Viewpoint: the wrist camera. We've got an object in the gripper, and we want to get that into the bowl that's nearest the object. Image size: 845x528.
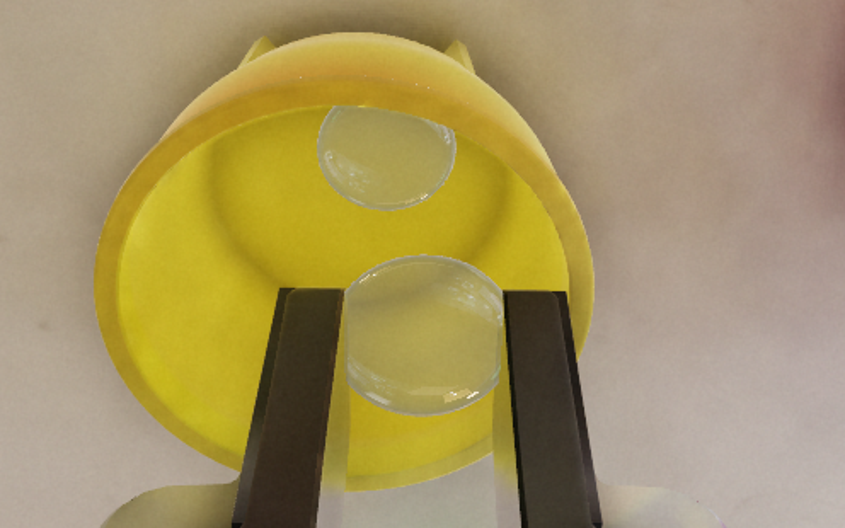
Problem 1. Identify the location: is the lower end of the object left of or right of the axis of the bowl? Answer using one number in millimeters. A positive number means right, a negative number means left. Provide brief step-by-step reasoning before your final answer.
Leading end at (423, 319), bowl at (345, 305)
Gap along the axis ≈ 5.9 mm
Pushed straight in, it lands at (423, 288)
Its miss has a component of 77.2 px right
Scale that way ≈ 8.44 px/mm
Offset = 77.2 / 8.44 = 9.1 mm
Answer: 9.1

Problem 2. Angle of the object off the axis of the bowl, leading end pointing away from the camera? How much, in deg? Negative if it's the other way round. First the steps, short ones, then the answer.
If it were straight, the object would be seen about 38° from end-on
It's seen about 38° from end-on
Its rear end leans 38 - 38 = 0°
Answer: 0

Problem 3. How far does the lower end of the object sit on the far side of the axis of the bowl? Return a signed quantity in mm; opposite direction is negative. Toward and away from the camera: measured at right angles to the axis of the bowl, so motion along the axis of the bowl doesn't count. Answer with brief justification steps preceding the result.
Leading end at (423, 319), bowl at (345, 305)
Gap along the axis ≈ 5.9 mm
Pushed straight in, it lands at (423, 288)
Its miss has a component of 20.1 px closer to the camera
Scale that way ≈ 6.92 px/mm
Offset = 20.1 / 6.92 = 2.9 mm
Answer: -2.9

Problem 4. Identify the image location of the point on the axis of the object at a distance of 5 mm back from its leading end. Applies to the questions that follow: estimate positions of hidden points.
(423, 348)

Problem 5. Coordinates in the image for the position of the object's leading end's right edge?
(511, 323)

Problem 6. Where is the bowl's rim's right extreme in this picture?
(568, 313)

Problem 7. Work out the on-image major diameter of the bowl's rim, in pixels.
451 px

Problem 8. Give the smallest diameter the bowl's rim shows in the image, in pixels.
367 px

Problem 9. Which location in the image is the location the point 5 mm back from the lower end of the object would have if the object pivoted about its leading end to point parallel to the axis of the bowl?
(423, 348)
